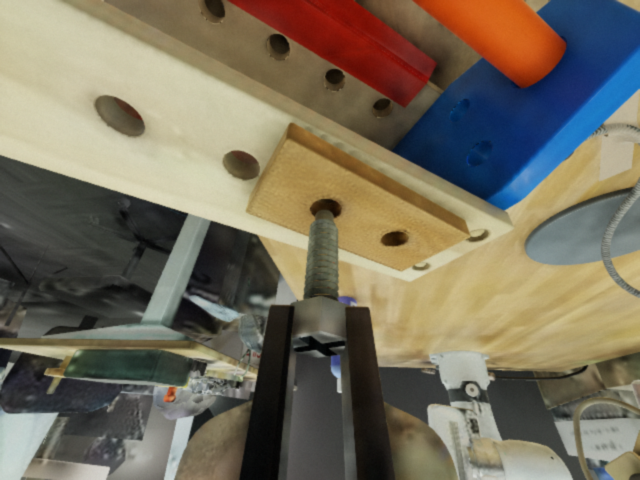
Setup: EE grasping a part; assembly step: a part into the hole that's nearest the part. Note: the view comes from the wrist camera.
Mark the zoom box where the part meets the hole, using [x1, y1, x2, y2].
[230, 160, 400, 330]
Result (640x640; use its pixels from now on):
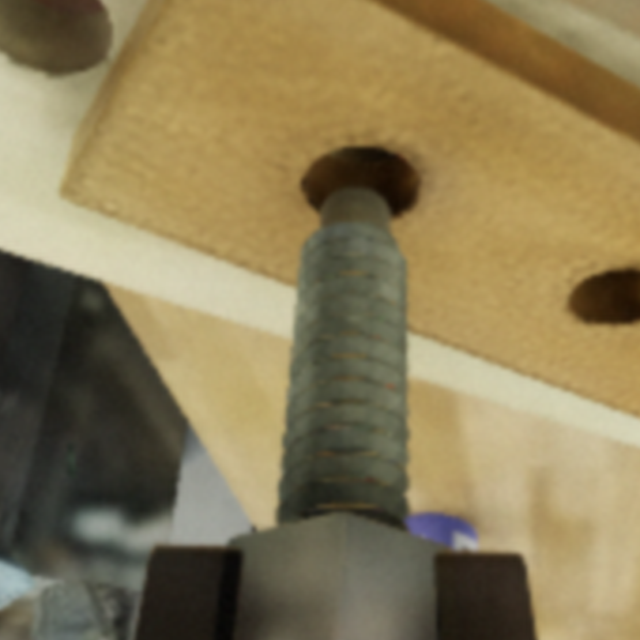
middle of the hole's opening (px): [362, 188]
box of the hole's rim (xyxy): [305, 148, 420, 224]
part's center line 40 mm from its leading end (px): [340, 558]
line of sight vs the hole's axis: 49°
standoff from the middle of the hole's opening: 1.5 mm
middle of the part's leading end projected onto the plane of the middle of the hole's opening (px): [356, 199]
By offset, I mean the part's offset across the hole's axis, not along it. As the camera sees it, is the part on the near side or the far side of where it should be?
the far side
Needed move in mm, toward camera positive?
1.8 mm
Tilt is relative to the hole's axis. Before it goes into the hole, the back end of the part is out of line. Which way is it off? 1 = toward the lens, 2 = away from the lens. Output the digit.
1
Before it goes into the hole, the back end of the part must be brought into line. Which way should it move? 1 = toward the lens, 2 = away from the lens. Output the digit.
2
